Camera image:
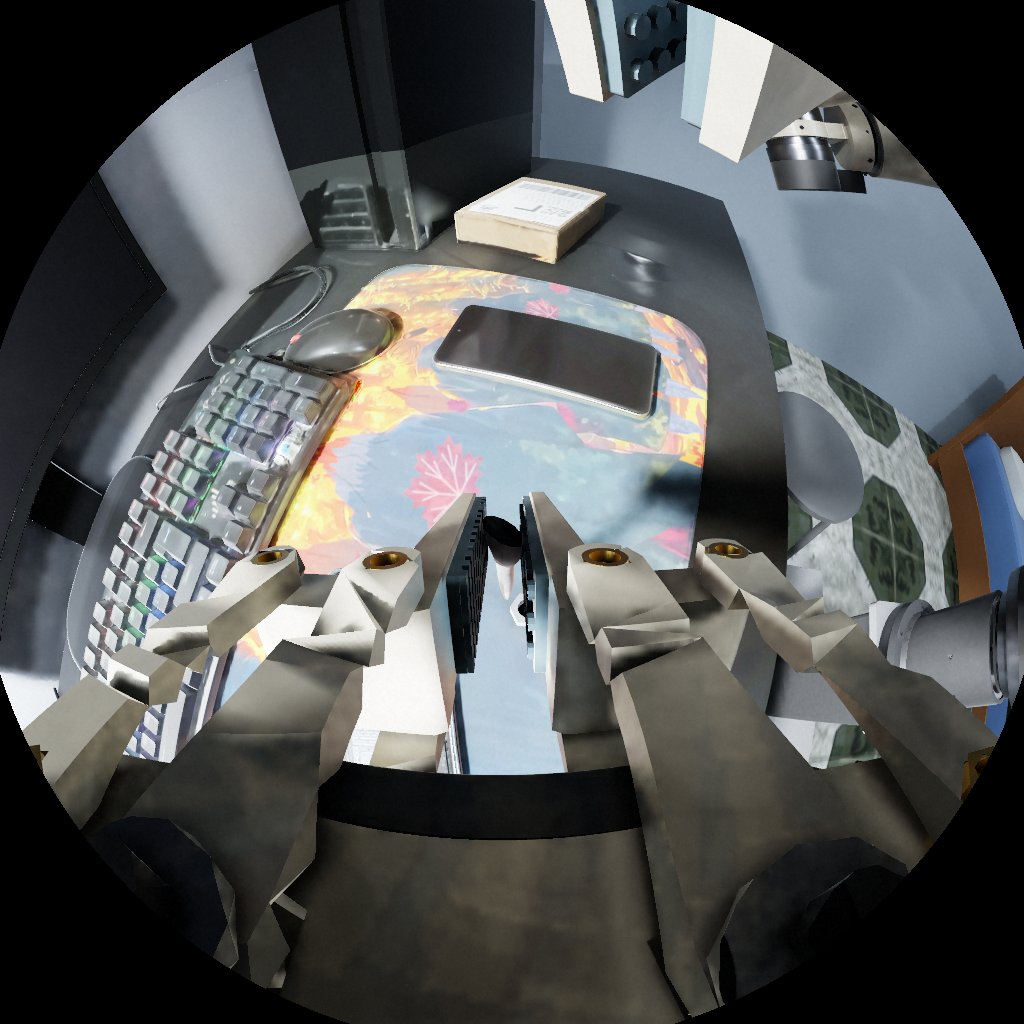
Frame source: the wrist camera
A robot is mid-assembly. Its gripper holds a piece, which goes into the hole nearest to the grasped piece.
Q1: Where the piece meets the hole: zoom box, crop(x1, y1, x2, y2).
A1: crop(440, 560, 540, 660)
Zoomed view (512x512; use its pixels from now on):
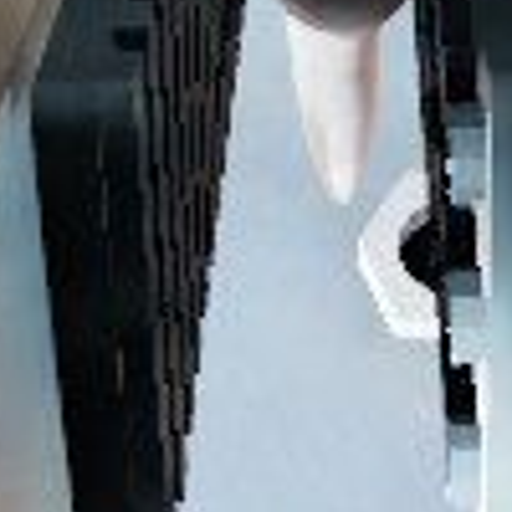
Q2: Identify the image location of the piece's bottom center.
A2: [343, 184]
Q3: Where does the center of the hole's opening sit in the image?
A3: [445, 246]
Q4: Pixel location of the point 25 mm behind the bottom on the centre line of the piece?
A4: [340, 139]
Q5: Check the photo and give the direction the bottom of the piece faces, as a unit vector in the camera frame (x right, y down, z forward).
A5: [0.00, 0.37, 0.93]
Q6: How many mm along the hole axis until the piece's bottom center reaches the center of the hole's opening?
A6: Unclear from nearly end-on: roughly 0 to 16 mm. A side view would settle it.
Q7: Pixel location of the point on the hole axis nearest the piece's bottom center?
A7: [446, 245]
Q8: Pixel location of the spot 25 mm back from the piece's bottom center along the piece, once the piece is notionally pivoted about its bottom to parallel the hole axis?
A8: [339, 138]
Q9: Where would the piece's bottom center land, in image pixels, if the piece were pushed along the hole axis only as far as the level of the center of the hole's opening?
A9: [343, 185]
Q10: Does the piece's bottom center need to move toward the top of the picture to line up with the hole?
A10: no
